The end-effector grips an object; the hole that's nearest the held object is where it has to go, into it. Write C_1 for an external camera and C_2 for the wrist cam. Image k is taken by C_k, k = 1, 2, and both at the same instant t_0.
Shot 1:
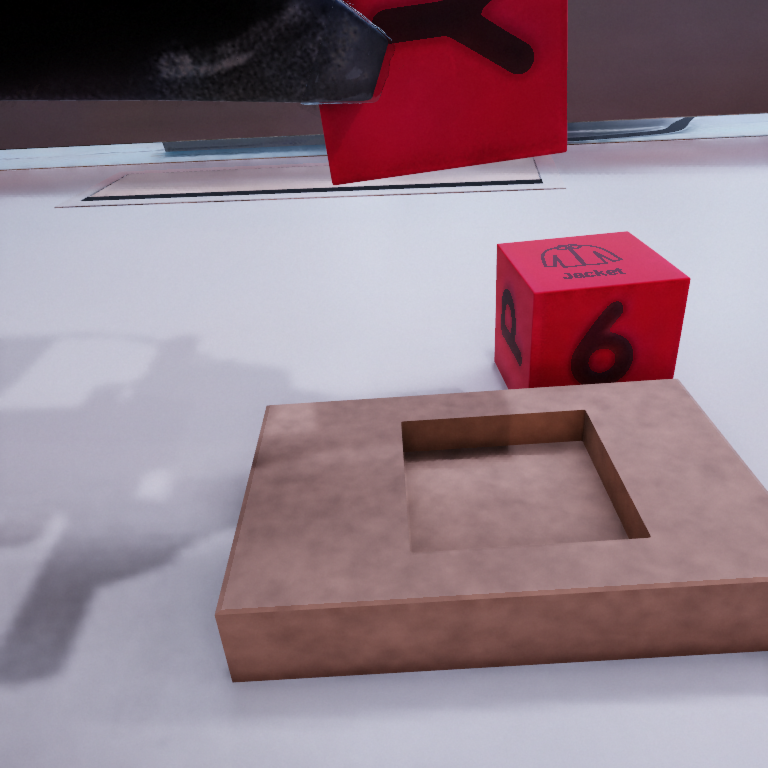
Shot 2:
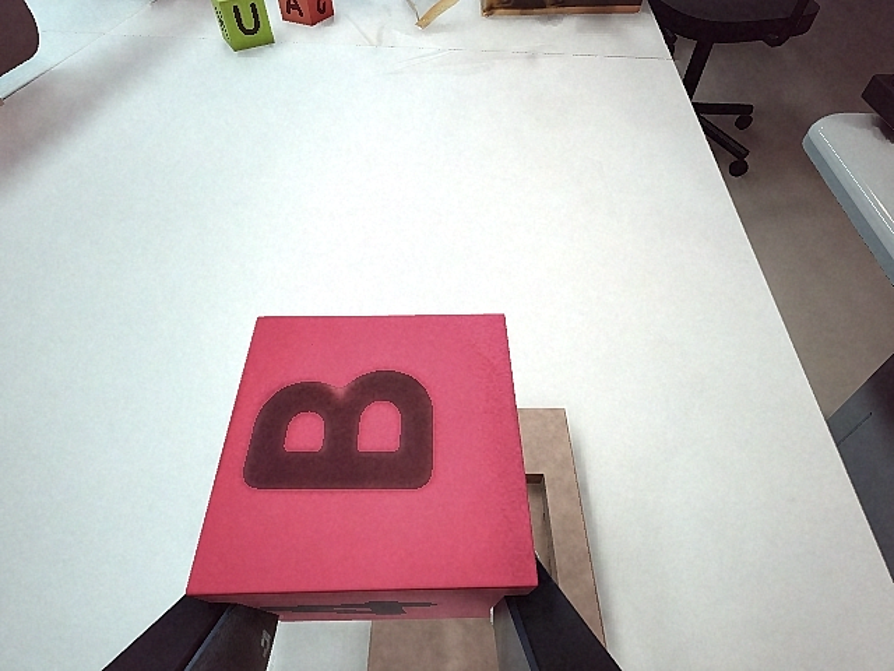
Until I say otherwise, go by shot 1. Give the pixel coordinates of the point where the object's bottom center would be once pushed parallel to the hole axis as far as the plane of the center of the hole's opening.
(443, 418)
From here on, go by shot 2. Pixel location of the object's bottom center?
(396, 507)
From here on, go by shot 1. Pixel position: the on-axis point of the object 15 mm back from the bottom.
(430, 78)
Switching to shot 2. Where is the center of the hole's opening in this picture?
(484, 538)
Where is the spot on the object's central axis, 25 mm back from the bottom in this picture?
(387, 475)
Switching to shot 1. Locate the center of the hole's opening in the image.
(509, 471)
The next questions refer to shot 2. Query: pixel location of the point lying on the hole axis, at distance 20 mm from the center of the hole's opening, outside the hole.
(487, 522)
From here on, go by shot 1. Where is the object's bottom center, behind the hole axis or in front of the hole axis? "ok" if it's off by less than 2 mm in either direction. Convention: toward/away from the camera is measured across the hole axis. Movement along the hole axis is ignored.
behind
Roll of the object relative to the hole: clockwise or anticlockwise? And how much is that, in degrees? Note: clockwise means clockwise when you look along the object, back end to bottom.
1.4° anticlockwise
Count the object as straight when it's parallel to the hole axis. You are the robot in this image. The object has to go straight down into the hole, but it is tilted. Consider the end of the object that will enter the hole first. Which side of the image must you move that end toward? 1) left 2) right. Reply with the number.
1
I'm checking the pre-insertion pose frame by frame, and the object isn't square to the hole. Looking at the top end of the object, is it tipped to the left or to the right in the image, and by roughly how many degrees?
To the left, about 3.5°
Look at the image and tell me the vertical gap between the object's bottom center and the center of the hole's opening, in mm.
79.3
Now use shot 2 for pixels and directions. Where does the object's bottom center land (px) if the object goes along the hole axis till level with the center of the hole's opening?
(414, 578)
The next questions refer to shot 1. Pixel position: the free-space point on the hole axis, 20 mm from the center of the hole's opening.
(511, 407)
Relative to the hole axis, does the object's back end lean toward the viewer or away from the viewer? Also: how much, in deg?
1.3° toward
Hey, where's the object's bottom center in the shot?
(436, 145)
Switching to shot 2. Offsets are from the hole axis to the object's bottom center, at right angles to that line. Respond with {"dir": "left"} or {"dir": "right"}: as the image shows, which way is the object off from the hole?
{"dir": "left"}
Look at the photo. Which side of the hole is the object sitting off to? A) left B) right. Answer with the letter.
A
